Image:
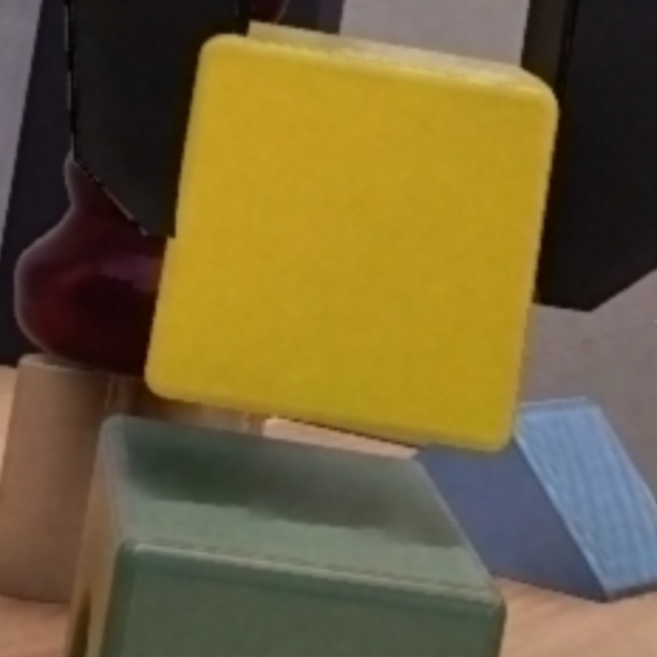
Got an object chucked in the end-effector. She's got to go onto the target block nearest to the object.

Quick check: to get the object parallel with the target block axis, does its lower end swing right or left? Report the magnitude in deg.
0°
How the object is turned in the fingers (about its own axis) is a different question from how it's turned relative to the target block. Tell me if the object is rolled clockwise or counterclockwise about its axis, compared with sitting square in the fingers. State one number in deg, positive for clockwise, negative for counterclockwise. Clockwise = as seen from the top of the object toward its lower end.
+7
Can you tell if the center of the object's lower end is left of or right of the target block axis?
Right
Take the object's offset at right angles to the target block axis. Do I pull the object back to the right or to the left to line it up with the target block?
left
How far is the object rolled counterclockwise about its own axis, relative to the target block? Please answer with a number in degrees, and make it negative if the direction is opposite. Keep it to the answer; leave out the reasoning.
-7
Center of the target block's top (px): (289, 493)
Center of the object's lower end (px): (331, 399)
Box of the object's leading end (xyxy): [140, 347, 509, 457]
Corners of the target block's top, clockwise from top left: (103, 408), (426, 458), (513, 596), (119, 537)
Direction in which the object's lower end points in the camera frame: [-0.17, 0.98, 0.08]
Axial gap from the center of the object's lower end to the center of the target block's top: 8 mm
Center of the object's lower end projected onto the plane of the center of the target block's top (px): (315, 497)
